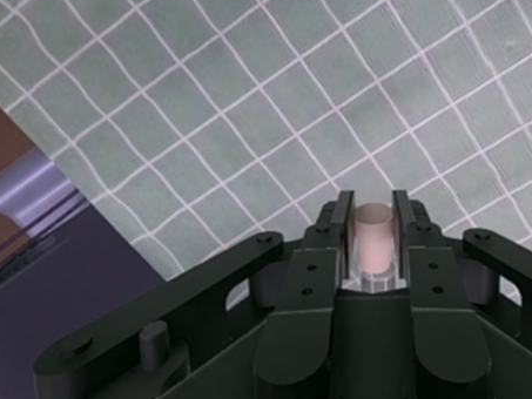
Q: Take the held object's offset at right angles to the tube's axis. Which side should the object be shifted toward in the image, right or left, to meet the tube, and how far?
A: Right, 1.8 mm
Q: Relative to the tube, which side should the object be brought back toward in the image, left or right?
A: Right
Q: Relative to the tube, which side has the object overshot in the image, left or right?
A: Left
